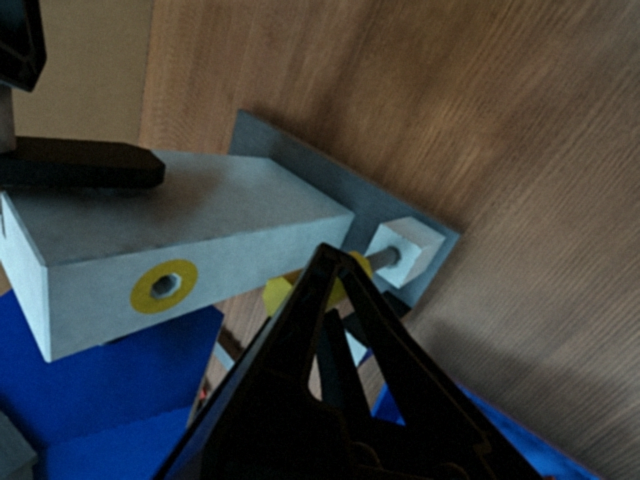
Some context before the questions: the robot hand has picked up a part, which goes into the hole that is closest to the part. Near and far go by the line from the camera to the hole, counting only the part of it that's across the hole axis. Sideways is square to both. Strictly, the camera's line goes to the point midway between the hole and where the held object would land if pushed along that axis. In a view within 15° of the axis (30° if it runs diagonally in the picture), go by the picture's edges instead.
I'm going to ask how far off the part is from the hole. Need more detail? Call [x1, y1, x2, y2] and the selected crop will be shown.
[330, 210, 430, 310]
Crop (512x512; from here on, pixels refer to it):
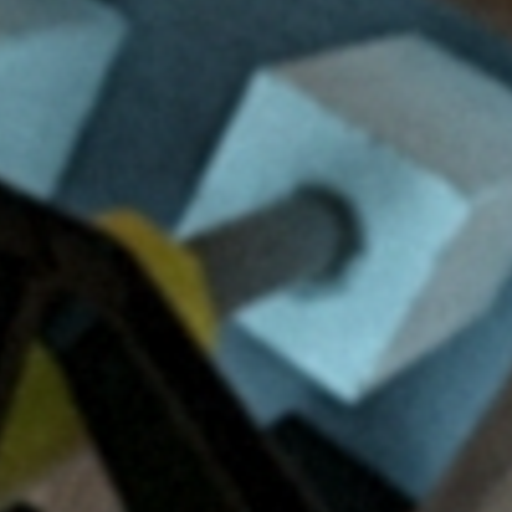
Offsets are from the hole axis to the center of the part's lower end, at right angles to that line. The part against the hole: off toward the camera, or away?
toward the camera
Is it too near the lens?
Yes
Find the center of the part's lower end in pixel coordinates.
(317, 227)
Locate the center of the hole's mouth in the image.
(305, 235)
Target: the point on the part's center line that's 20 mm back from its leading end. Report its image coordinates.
(220, 270)
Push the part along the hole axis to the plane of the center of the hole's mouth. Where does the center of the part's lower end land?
(318, 227)
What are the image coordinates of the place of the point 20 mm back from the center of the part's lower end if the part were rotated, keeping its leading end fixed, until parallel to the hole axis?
(221, 270)
